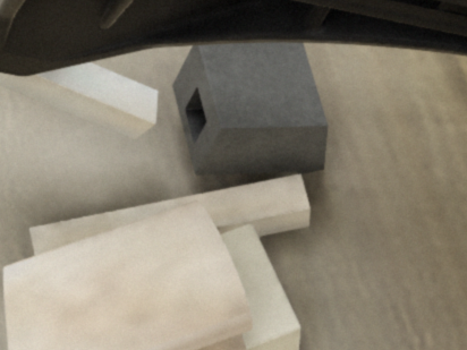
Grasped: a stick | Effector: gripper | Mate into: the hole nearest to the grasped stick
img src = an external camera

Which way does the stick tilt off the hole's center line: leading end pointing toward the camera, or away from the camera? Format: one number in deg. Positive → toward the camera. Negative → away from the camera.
-8
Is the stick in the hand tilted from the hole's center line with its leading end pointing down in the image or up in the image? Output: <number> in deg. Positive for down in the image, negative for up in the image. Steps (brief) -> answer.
Leading end at (146, 115)
20 mm back along its center line: (78, 87)
If it were straight, that would be at (69, 117)
The difference has a component of 29.4 px up in the image
At about 4.1 px/mm, that's 29.4 / 4.1 = 7.2 mm
Its rear end leans asin(7.2 / 20) = 21° that way, so its leading end points down in the image
Answer: +21
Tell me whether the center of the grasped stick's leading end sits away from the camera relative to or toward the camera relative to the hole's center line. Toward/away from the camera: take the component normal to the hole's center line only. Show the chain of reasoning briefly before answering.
Leading end at (146, 115), hole at (195, 115)
Gap along the axis ≈ 10.9 mm
Pushed straight in, it lands at (187, 114)
Its miss has a component of 8.0 px away from the camera
Scale that way ≈ 1.46 px/mm
Offset = 8.0 / 1.46 = 5.5 mm
Answer: away
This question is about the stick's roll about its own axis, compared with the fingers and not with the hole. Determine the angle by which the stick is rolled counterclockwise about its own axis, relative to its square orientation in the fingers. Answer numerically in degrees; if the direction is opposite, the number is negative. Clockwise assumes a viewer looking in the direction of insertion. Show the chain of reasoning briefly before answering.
Across its leading end, its midline runs from (145, 132) to (147, 98)
Square in the fingers, that would run from (146, 132) to (147, 99)
So it's rolled about 1° clockwise
Answer: -1
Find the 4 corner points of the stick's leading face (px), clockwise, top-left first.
(137, 107), (158, 90), (156, 123), (134, 140)
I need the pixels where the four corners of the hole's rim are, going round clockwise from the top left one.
(197, 85), (206, 121), (194, 144), (185, 109)
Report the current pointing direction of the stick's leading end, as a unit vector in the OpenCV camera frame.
[0.80, 0.32, 0.50]
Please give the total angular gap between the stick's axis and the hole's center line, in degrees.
23°
